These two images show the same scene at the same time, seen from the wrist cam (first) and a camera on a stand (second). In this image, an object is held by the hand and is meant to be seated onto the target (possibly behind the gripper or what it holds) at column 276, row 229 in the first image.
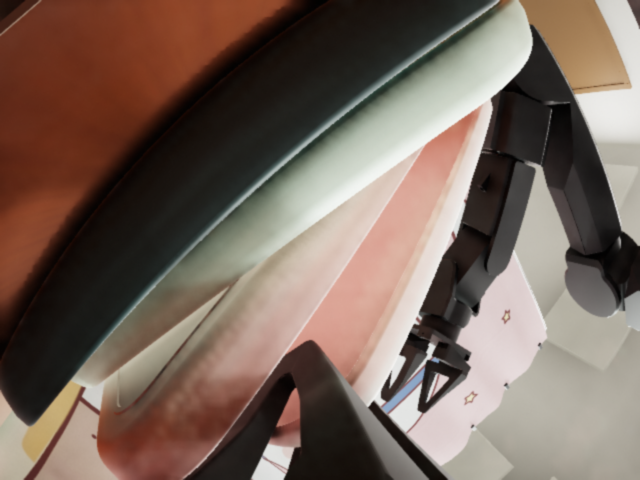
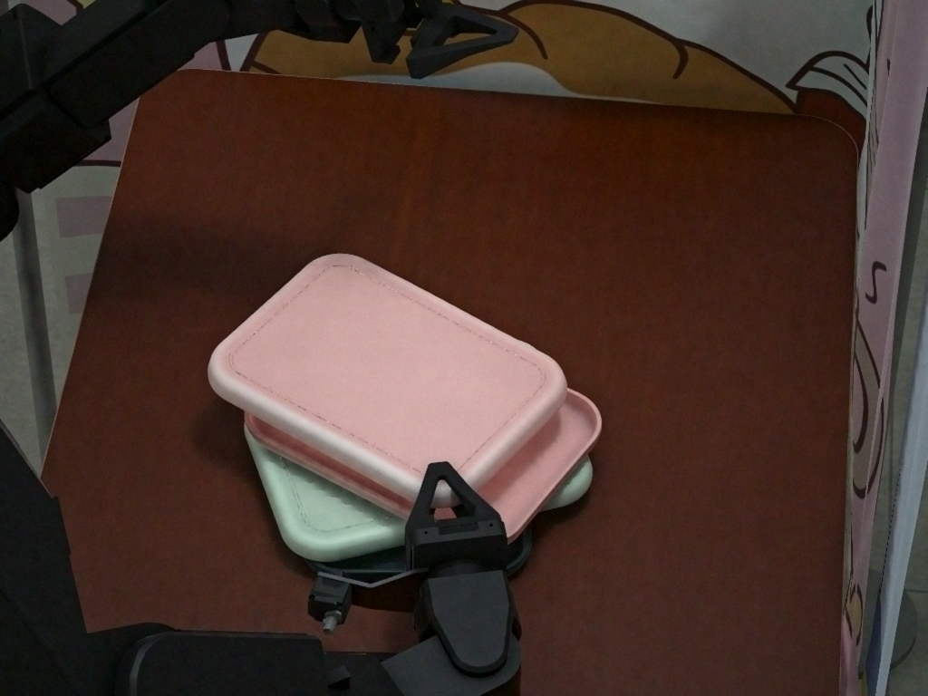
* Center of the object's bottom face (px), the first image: (330, 215)
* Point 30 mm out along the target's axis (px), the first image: (313, 269)
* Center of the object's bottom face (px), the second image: (387, 381)
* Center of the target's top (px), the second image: (422, 416)
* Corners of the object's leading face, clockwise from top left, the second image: (189, 380), (331, 249), (585, 383), (447, 525)
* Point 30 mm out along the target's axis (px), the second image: (422, 388)
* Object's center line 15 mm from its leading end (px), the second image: (386, 367)
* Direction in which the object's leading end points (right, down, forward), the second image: [0.00, 0.69, 0.72]
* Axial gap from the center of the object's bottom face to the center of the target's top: 18.4 mm
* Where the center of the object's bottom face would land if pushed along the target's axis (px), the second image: (387, 398)
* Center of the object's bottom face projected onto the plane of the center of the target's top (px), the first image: (309, 191)
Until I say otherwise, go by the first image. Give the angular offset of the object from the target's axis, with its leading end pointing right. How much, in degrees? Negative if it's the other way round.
-1
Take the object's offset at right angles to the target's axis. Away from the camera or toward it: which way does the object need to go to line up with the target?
toward
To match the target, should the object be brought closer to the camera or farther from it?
Closer
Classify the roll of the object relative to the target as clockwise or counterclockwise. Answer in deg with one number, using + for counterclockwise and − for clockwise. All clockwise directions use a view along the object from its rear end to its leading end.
-3
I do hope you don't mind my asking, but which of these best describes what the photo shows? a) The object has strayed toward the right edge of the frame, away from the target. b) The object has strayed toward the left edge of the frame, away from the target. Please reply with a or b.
a
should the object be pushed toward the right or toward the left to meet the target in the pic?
toward the left
